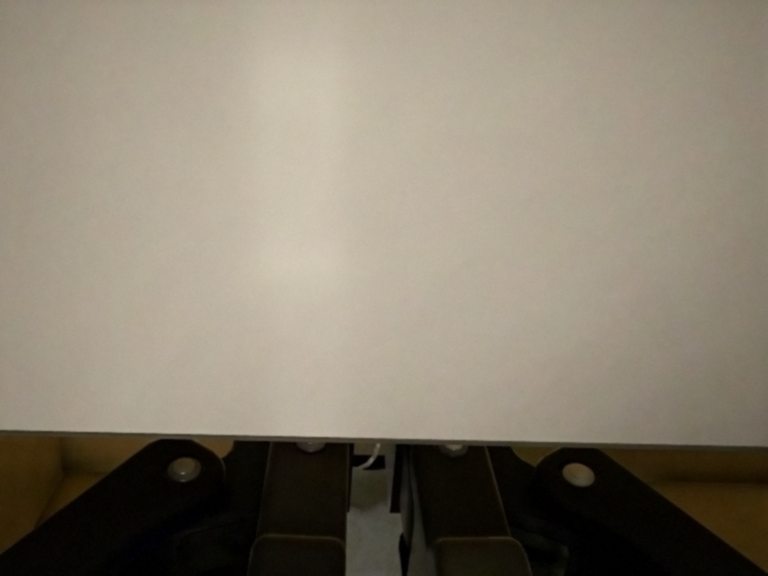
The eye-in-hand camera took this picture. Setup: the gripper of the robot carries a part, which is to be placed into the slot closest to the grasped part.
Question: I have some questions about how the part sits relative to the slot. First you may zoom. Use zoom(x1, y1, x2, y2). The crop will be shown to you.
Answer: zoom(310, 410, 430, 530)
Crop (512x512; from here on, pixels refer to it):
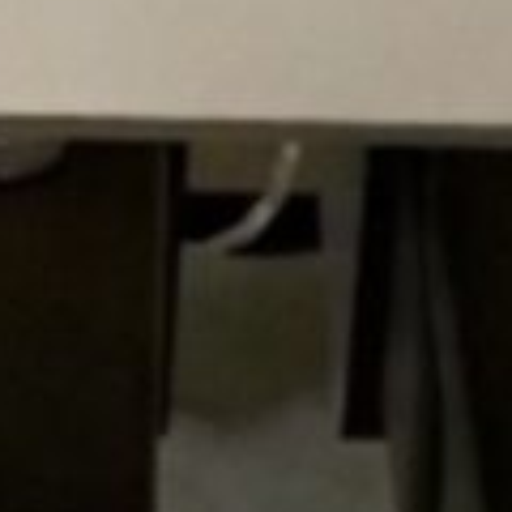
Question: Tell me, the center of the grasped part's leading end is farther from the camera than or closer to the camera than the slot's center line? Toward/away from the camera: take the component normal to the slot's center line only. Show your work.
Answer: Leading end at (202, 261), slot at (203, 222)
Gap along the axis ≈ 0.5 mm
Pushed straight in, it lands at (201, 270)
Its miss has a component of 47.5 px closer to the camera
Scale that way ≈ 11.23 px/mm
Offset = 47.5 / 11.23 = 4.2 mm
So: closer
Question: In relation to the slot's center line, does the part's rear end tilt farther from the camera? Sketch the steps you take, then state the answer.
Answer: Leading end at (202, 261)
10 mm back along its center line: (214, 77)
If it were straight, that would be at (214, 89)
The difference has a component of 14.1 px farther from the camera
At about 10.69 px/mm, that's 14.1 / 10.69 = 1.3 mm
Its rear end leans asin(1.3 / 10) = 7° that way, so its leading end points closer to the camera
So: yes
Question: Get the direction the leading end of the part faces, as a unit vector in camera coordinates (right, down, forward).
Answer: [-0.07, 0.97, 0.24]
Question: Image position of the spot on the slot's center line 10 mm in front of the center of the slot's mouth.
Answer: (215, 54)
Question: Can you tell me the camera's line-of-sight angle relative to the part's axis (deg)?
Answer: 63
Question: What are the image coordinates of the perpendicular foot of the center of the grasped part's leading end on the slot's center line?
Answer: (203, 214)
